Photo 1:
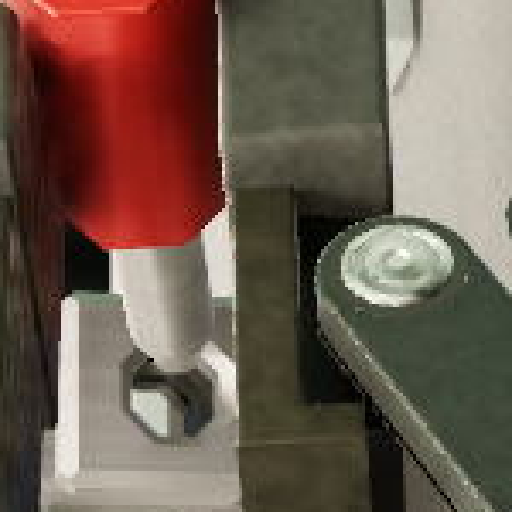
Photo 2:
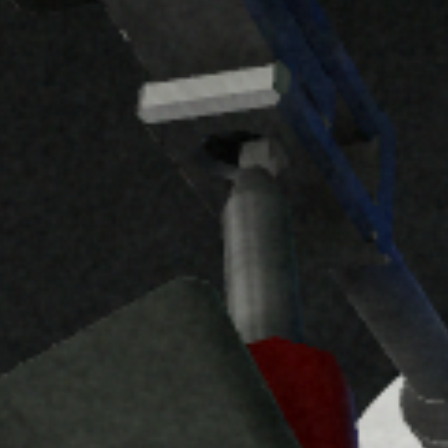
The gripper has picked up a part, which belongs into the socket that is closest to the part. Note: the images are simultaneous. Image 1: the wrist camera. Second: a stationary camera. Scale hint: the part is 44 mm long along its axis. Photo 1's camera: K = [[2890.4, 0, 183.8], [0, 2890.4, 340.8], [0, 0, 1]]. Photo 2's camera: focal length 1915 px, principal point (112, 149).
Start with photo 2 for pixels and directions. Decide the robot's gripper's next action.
Swing the part's back end 6° left and 20° away from the camera, pivoting on its leading end. Move the part 1.2 mm left and 1.0 mm away from the camera. Then guide it straight in.
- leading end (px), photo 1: (178, 355)
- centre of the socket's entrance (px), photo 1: (178, 388)
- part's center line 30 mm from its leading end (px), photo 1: (128, 82)
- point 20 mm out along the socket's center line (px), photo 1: (251, 304)
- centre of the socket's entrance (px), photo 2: (240, 155)
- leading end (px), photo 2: (253, 176)
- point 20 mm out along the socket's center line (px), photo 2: (216, 399)
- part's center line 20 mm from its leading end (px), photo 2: (268, 372)
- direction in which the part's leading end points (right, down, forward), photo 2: [0.01, -0.64, 0.77]
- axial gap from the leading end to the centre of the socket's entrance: 2.4 mm
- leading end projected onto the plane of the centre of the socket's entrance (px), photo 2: (256, 149)
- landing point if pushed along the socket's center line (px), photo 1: (170, 364)
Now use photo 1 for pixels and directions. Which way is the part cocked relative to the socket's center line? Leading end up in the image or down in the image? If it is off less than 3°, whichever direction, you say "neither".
down
